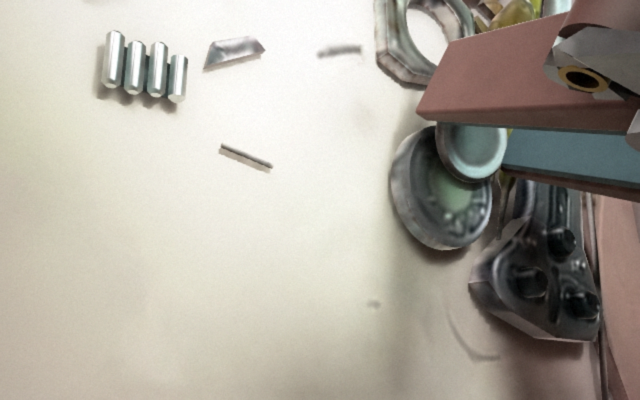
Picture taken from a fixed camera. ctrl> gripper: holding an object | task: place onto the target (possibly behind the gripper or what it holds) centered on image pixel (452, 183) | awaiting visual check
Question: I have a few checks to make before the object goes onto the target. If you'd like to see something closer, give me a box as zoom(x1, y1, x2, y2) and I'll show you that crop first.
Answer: zoom(220, 0, 610, 390)
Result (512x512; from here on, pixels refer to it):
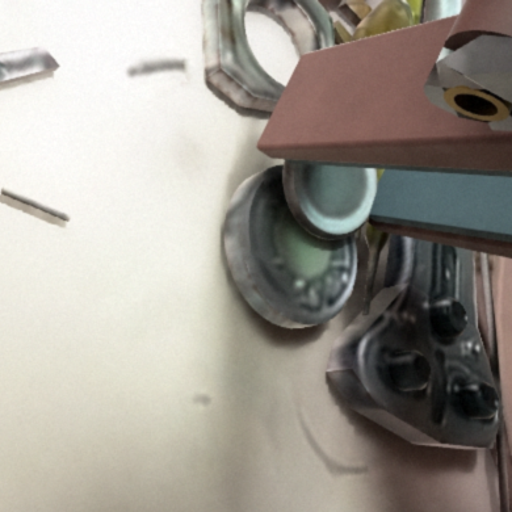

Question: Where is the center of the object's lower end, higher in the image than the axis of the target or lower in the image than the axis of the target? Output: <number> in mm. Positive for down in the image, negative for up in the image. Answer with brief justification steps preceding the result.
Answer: Leading end at (326, 181), target at (305, 241)
Gap along the axis ≈ 3.5 mm
Pushed straight on, it lands at (313, 186)
Its miss has a component of 48.9 px up in the image
Scale that way ≈ 4.93 px/mm
Offset = 48.9 / 4.93 = 9.9 mm
Answer: -9.9

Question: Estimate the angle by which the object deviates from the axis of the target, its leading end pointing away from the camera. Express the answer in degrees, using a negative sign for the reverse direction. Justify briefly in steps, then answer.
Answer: If it were straight, the object would be seen about 52° from end-on
It's seen about 44° from end-on
Its tail end leans 52 - 44 = 8° closer to the camera, so its leading end points farther from the camera
Answer: 8

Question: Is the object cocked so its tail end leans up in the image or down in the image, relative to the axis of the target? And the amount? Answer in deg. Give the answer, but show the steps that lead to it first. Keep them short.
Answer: Leading end at (326, 181)
10 mm back along its center line: (363, 175)
If it were straight, that would be at (366, 164)
The difference has a component of 9.0 px down in the image
At about 5.24 px/mm, that's 9.0 / 5.24 = 1.7 mm
Its tail end leans asin(1.7 / 10) = 10° that way, so its leading end points up in the image
Answer: Down, 10°

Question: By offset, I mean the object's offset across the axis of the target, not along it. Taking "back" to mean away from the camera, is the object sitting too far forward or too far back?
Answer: too far back

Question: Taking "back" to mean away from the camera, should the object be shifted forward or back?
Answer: forward
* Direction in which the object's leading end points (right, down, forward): [-0.47, 0.01, 0.88]
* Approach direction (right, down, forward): [-0.54, 0.22, 0.81]
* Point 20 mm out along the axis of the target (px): (388, 214)
